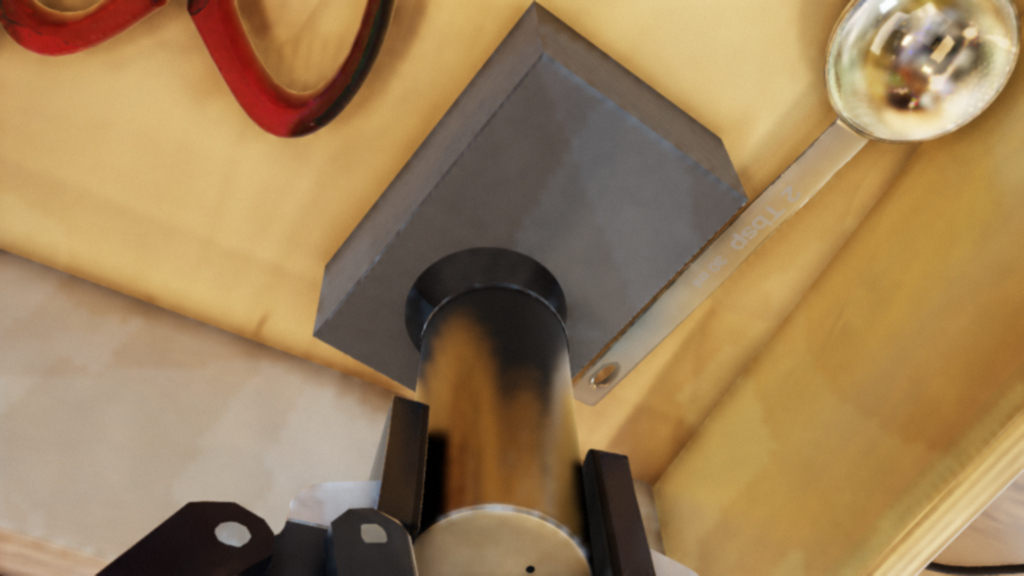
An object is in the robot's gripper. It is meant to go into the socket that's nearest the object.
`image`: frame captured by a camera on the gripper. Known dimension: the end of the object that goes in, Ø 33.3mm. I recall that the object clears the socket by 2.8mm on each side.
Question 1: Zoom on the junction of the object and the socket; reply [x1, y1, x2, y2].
[340, 86, 830, 576]
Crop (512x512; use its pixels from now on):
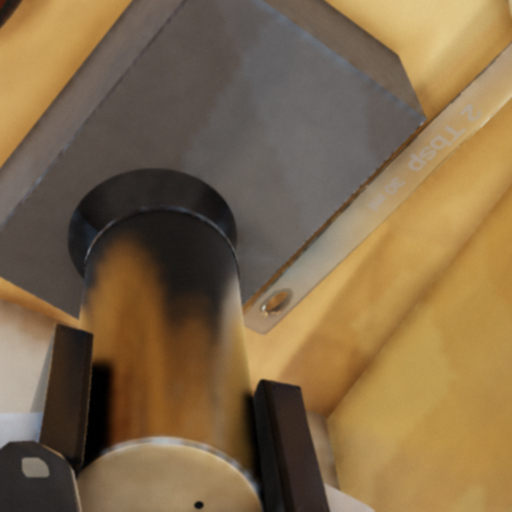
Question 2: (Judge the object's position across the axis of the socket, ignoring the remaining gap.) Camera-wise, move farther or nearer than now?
Farther
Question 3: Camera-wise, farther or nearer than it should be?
Nearer
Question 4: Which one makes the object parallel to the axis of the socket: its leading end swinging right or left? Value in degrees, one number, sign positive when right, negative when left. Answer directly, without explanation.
-1
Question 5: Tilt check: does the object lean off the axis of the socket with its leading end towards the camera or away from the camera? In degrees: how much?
Away, 8°
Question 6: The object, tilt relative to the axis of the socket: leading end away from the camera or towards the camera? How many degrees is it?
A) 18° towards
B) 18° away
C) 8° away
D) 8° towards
C
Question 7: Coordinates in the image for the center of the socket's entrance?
(152, 240)
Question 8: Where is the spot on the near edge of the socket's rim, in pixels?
(149, 168)
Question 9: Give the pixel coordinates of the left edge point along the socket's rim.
(67, 244)
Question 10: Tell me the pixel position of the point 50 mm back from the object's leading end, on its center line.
(163, 412)
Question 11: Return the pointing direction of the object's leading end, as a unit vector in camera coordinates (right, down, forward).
[-0.02, -0.43, 0.90]
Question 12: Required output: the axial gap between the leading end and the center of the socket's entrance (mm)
17 mm
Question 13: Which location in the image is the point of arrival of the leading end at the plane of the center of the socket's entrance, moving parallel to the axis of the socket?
(159, 229)
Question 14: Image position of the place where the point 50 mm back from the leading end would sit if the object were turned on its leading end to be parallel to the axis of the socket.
(169, 442)
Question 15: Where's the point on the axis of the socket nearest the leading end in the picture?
(154, 286)
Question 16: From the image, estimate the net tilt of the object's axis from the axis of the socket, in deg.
8°
